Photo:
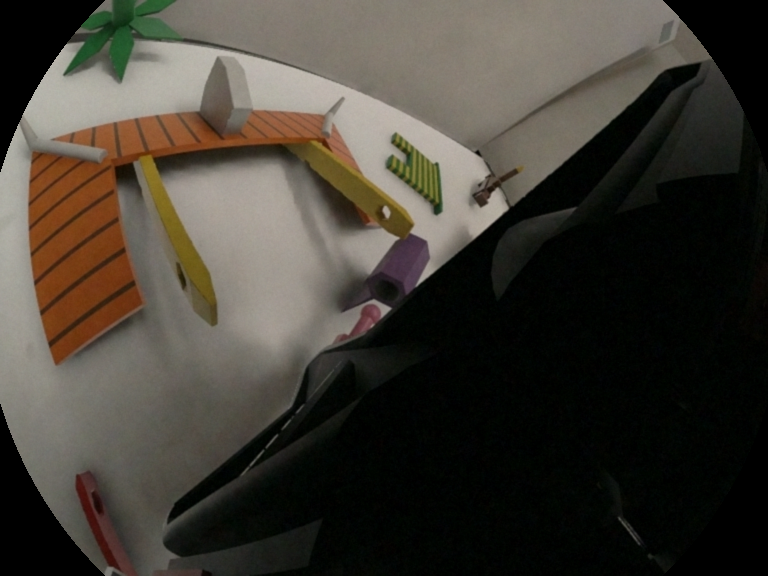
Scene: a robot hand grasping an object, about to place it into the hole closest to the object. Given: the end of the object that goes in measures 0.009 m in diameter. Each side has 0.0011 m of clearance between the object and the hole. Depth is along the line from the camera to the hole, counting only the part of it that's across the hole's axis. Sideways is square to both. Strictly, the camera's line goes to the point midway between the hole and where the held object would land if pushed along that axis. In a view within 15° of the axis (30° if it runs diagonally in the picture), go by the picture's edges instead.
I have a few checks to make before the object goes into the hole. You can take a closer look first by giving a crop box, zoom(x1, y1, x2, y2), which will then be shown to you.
zoom(320, 260, 420, 360)
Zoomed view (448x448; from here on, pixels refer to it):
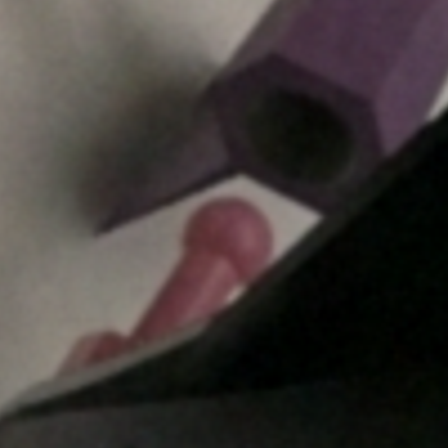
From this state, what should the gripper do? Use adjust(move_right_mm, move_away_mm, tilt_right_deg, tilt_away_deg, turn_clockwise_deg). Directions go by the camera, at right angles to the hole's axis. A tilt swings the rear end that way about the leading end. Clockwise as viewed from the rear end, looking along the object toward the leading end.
adjust(0.4, -6.8, 0, -8, 0)
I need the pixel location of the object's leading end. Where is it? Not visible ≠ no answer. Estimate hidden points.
(248, 209)
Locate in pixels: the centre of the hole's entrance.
(298, 138)
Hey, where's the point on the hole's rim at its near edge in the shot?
(321, 102)
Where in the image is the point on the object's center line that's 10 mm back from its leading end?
(199, 285)
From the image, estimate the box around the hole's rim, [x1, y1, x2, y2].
[245, 90, 353, 183]
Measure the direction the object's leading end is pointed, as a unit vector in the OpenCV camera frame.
[0.44, -0.68, 0.59]
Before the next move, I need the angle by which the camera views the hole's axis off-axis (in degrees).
46.3°
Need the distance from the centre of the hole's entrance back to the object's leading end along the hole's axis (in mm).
5.1 mm
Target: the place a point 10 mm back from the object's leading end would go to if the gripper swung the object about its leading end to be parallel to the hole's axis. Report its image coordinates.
(203, 279)
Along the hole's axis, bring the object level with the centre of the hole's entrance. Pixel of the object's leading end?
(269, 175)
